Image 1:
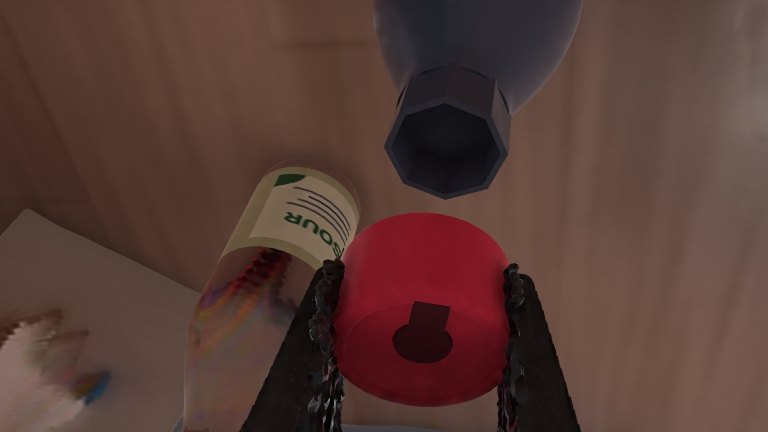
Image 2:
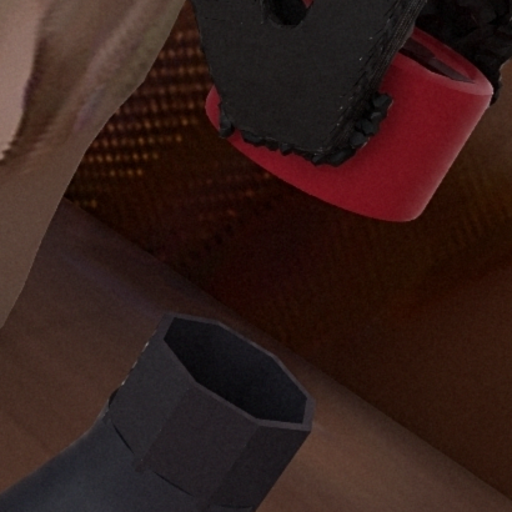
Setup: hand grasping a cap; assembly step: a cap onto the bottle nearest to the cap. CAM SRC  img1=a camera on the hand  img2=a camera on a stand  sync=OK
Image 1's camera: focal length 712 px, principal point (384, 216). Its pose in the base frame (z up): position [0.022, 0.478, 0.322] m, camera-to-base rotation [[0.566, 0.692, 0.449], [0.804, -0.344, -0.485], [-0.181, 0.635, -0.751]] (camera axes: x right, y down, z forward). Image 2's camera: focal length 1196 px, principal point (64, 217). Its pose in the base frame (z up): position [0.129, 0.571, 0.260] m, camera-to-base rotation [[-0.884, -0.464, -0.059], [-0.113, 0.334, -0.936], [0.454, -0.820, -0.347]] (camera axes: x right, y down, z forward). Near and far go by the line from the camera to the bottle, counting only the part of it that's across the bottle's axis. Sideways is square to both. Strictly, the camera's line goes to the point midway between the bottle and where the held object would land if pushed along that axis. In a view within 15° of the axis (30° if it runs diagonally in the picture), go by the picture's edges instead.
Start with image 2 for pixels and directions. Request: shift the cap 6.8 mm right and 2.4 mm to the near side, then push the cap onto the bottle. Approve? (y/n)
No. Swing the cap's rear end 3° right and 4° to the far side, pivoting on its leading end. Then make that move, and push it straight on.
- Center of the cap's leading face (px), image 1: (425, 275)
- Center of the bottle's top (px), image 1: (445, 151)
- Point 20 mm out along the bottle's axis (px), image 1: (432, 209)
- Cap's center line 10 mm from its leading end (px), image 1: (422, 315)
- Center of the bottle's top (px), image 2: (236, 368)
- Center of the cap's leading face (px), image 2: (311, 156)
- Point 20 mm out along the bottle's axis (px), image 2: (311, 252)
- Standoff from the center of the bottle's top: 30.7 mm
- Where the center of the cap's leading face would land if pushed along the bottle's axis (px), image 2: (198, 336)
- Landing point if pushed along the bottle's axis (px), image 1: (444, 178)
